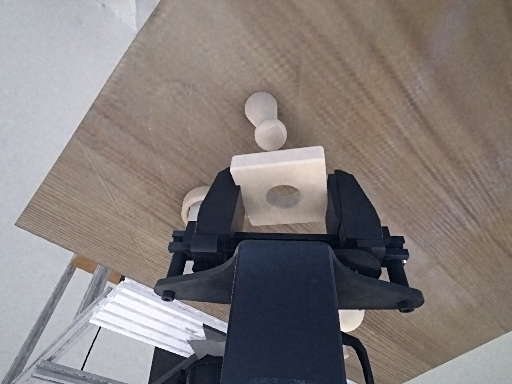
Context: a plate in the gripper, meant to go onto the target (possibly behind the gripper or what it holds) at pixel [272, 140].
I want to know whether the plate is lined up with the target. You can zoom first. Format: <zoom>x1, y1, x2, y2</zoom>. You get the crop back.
<zoom>200, 50, 380, 230</zoom>
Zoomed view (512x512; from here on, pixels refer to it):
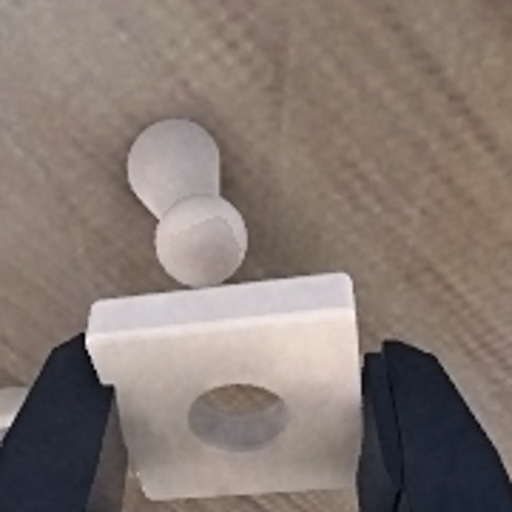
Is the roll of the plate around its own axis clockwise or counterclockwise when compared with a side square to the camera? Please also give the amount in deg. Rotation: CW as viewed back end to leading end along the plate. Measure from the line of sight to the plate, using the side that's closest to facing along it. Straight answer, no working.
9° counterclockwise
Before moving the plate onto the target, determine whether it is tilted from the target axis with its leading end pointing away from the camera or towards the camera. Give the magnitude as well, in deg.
11° towards
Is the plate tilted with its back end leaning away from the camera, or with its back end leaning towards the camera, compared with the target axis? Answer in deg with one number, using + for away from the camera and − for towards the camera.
+11
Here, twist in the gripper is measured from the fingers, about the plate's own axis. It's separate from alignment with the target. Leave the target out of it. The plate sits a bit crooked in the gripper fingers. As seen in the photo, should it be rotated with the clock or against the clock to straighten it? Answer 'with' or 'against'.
with
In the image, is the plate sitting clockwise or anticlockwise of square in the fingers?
anticlockwise
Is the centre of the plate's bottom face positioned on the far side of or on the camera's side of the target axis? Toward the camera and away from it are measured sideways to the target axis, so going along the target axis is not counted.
far side
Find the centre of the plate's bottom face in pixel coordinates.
[237, 378]
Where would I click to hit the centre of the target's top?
[207, 258]
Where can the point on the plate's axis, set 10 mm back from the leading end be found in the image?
[236, 419]
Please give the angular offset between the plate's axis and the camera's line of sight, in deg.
46
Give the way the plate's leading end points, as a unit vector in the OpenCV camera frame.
[0.07, -0.74, 0.66]
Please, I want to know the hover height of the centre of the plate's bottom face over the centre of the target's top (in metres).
0.032
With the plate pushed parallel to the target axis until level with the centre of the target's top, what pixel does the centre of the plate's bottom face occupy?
[210, 299]
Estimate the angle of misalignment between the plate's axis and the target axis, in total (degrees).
18
